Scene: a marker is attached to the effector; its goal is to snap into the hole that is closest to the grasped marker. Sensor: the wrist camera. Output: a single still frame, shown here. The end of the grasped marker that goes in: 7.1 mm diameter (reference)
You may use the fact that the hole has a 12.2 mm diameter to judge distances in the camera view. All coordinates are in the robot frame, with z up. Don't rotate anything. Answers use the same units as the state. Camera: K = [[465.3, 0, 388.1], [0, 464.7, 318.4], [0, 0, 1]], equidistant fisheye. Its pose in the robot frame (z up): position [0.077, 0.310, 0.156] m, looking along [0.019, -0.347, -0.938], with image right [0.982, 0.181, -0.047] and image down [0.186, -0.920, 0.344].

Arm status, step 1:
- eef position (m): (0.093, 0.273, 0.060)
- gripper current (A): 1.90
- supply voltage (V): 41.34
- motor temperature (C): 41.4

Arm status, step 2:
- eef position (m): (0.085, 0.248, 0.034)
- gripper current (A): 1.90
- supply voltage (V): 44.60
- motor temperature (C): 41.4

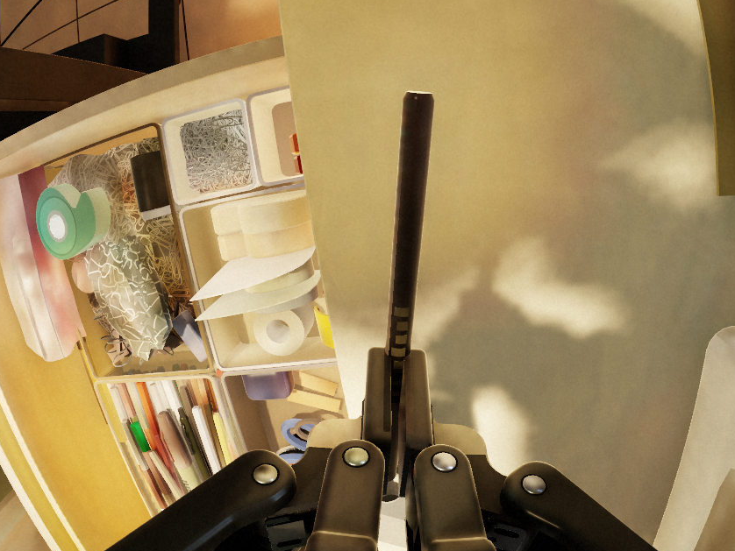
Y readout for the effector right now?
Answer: 0.248 m

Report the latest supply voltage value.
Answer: 44.60 V
